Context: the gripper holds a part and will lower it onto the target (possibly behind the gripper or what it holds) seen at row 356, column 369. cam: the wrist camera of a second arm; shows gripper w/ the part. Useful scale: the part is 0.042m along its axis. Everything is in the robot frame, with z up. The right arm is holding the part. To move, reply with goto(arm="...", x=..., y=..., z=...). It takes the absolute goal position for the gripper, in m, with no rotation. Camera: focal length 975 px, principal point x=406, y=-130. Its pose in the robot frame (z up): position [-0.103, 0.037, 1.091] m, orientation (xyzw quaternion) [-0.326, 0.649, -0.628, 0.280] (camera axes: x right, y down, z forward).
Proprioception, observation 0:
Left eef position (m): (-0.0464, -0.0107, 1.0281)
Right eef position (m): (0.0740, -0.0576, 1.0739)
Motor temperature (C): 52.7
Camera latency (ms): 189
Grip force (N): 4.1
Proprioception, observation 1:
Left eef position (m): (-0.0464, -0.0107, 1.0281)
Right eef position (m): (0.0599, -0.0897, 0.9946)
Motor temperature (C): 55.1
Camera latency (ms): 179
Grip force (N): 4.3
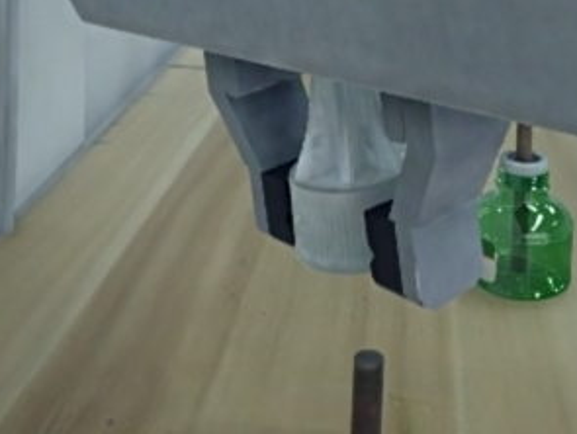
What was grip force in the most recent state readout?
4.3 N

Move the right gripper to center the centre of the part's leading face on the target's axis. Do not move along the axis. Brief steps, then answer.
Now at (0.0599, -0.0897, 0.9946)
Move by (0.0015, -0.0044, 0.0000)
x: 0.0599 + 0.0015 = 0.0614
y: -0.0897 - 0.0044 = -0.0941
z: 0.9946 + 0.0000 = 0.9946
Final answer: goto(arm="right", x=0.0614, y=-0.0941, z=0.9946)
